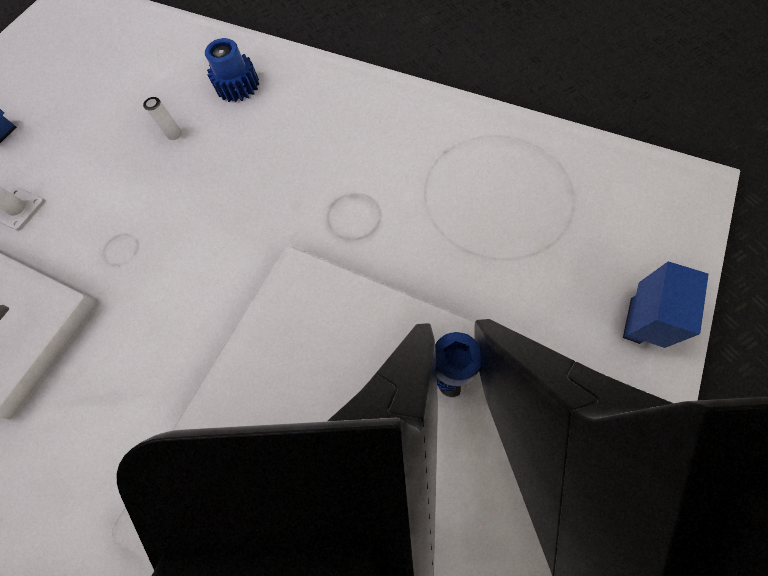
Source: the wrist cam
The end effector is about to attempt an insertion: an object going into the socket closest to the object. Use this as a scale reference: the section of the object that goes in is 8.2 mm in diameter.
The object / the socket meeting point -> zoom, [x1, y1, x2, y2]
[390, 330, 490, 430]
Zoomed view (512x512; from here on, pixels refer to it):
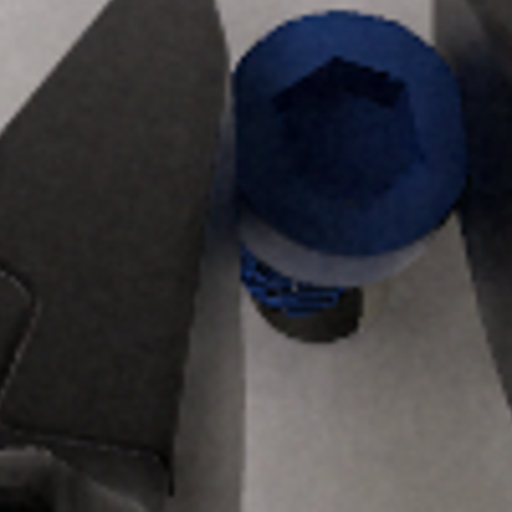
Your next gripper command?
Tilt the object's back end 3° down in the image, pivoting on its leading end. Move the object 2 mm right and 1 mm down in the image. Then guide it straight in.
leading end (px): (293, 249)
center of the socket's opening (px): (317, 269)
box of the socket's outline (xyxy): [245, 197, 389, 342]
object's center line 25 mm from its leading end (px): (341, 143)
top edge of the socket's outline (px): (312, 196)
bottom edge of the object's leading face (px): (298, 316)
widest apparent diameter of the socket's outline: 149 px
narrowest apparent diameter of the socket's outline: 139 px
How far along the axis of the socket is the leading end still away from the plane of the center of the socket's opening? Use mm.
Can't tell exactly when looking along the axis: probably 0 to 12 mm. A look from the side would settle it.
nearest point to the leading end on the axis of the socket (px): (319, 265)
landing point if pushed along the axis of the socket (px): (291, 253)
